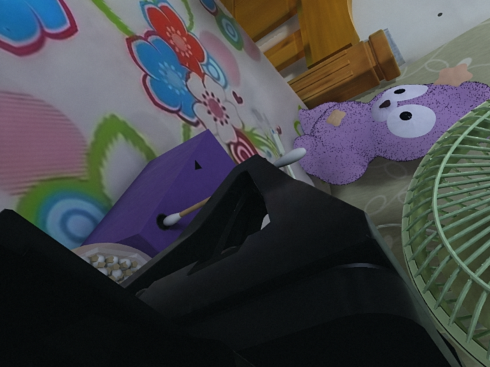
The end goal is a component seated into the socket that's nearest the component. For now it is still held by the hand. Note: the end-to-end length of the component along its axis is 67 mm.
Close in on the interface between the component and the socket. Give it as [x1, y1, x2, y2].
[140, 170, 240, 270]
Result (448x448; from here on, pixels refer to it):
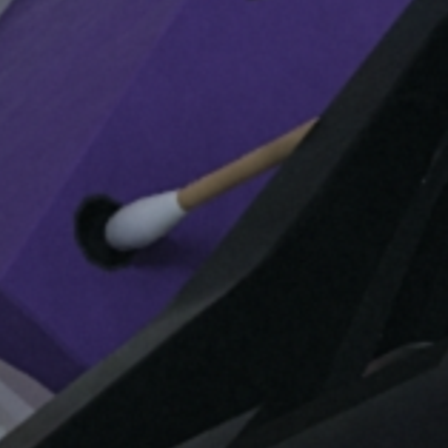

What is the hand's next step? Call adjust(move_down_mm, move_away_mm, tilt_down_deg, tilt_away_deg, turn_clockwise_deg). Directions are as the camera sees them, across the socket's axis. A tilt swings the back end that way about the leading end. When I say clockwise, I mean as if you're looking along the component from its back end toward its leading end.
adjust(-0.7, 0.2, 5, -6, 0)

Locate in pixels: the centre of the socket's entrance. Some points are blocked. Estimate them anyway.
[105, 232]

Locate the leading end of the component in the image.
[110, 239]

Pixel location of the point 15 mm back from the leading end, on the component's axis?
[227, 178]

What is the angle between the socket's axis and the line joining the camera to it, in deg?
44°

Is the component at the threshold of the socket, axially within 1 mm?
yes

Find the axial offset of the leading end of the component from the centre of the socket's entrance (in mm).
0 mm

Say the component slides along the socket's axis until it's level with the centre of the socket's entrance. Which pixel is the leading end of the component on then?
[106, 240]
